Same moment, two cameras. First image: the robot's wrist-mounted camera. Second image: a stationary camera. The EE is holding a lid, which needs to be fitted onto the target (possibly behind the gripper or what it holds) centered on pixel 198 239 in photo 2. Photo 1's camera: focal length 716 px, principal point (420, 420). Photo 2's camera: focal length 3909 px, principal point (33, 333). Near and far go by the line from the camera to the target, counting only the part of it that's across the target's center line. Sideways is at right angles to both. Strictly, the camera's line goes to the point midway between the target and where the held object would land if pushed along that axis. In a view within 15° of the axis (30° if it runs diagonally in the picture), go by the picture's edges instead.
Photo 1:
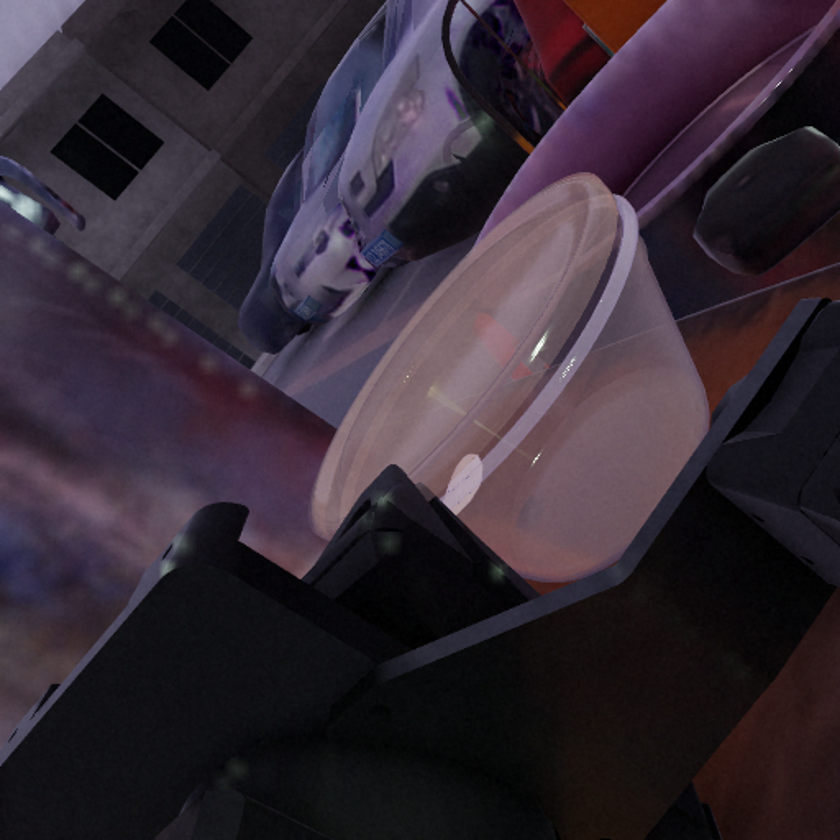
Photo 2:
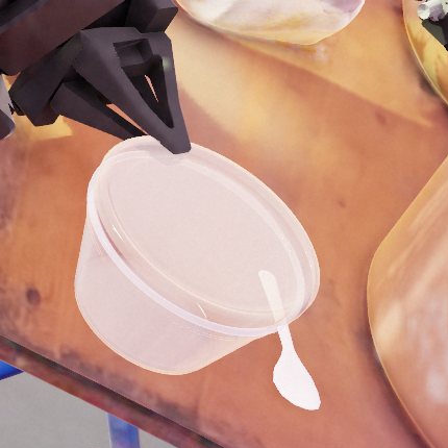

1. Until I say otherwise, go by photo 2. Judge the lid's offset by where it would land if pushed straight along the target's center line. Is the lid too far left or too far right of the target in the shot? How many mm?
Right, 1.1 mm
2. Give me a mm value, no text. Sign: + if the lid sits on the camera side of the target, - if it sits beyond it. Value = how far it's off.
-2.2
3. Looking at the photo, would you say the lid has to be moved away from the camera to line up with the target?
No
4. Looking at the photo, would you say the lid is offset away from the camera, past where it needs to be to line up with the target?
Yes
